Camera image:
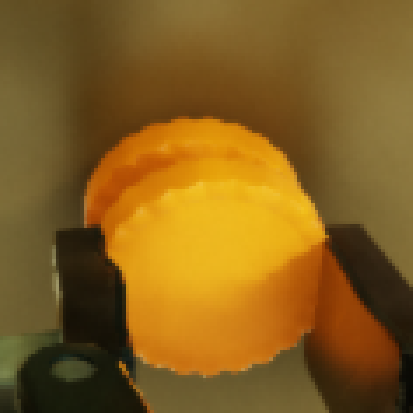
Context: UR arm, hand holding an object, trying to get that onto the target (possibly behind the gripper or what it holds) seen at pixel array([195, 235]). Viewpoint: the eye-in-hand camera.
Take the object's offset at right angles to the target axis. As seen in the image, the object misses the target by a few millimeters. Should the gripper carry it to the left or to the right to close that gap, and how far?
To the left, 1.4 mm
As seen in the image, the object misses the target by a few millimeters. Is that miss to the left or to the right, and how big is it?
To the right, 1.4 mm
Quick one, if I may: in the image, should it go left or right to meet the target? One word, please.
left
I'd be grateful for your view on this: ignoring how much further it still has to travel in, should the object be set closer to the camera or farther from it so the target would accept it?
farther
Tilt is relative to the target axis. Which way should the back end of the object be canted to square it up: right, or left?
It should be canted left.
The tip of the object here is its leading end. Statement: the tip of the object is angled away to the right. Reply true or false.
false
